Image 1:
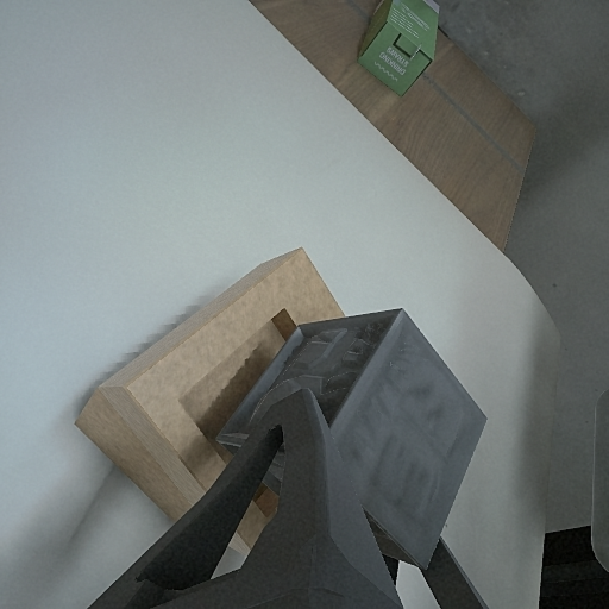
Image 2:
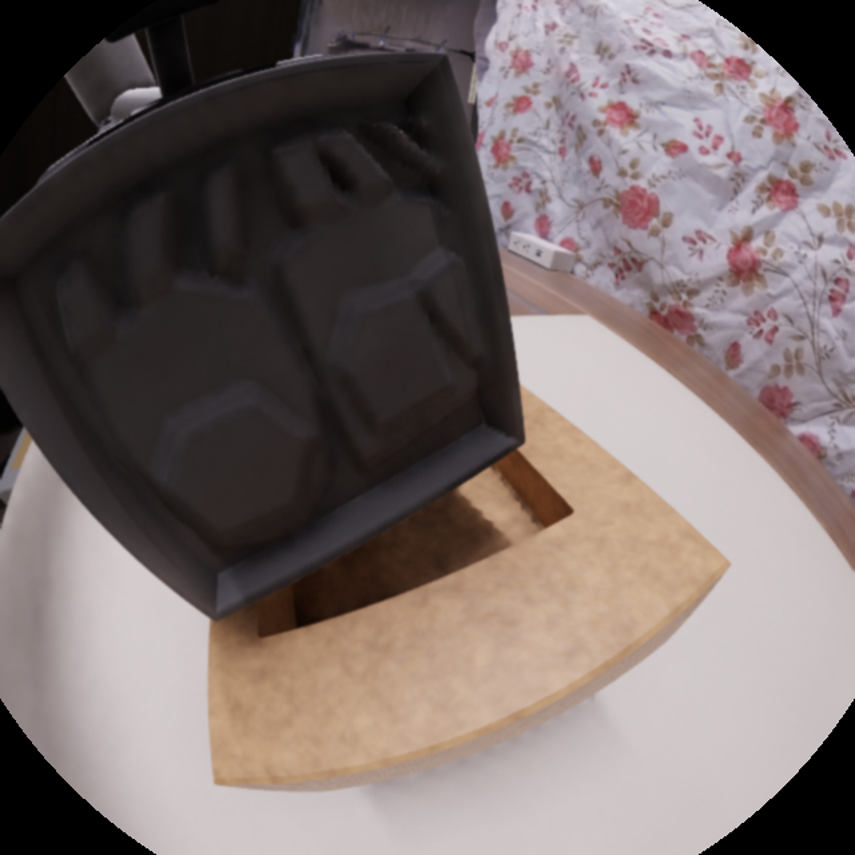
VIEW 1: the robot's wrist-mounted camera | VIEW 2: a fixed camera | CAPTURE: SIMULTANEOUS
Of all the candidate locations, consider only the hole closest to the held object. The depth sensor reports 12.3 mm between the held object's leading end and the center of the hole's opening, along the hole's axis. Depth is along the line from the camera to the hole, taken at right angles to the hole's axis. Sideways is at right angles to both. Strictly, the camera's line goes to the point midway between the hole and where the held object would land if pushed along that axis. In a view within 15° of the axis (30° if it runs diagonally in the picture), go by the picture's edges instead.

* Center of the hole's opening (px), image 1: [276, 408]
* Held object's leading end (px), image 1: [304, 423]
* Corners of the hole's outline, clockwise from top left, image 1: [177, 399], [284, 307], [354, 414], [266, 518]
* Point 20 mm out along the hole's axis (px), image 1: [305, 409]
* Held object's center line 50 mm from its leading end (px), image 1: [405, 434]
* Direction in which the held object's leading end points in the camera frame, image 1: [-0.60, 0.13, 0.79]
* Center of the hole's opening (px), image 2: [377, 477]
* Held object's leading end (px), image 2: [322, 447]
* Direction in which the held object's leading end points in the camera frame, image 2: [0.24, 0.78, 0.58]
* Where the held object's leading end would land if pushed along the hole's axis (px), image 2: [345, 492]
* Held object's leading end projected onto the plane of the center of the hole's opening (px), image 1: [287, 421]
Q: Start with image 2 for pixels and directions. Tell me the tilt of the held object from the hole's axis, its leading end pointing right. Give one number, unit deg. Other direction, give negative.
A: 2
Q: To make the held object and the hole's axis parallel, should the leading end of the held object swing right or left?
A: Left
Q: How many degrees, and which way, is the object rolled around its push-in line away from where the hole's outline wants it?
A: 11° counterclockwise.
